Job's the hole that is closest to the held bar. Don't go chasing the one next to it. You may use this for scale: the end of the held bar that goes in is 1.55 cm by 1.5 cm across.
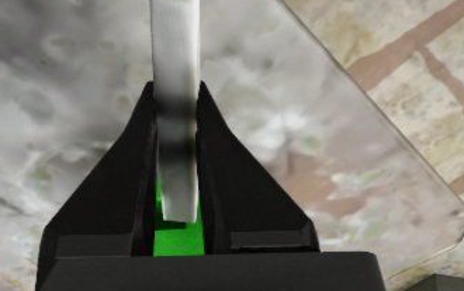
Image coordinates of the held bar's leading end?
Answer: (181, 207)
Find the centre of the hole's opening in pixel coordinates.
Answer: (169, 212)
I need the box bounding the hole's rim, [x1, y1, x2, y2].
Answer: [151, 195, 187, 230]
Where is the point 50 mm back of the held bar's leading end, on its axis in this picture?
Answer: (179, 142)
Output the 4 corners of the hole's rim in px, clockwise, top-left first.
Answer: (151, 197), (185, 195), (187, 228), (151, 230)
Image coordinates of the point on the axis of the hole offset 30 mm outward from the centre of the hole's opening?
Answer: (166, 179)
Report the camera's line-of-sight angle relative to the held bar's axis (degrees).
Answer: 29°
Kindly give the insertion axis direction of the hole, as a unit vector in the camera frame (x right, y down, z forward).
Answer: [0.01, 0.61, 0.79]
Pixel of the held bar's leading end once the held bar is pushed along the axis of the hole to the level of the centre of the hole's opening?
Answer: (181, 212)
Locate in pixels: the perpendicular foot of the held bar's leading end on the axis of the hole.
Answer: (168, 208)
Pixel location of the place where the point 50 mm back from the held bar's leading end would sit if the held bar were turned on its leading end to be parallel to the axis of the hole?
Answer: (179, 144)
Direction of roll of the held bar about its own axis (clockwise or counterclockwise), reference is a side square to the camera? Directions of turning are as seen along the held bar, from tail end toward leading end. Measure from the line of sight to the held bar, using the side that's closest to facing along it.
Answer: Clockwise
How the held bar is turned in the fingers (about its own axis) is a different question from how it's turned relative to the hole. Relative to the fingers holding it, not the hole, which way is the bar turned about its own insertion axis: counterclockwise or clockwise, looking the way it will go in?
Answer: Clockwise
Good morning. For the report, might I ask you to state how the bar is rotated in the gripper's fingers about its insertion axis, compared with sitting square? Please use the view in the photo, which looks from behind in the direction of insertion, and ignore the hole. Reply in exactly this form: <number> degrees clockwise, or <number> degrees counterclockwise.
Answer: 8 degrees clockwise
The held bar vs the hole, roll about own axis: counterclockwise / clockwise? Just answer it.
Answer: Clockwise
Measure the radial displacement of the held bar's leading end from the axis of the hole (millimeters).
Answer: 5.8 mm
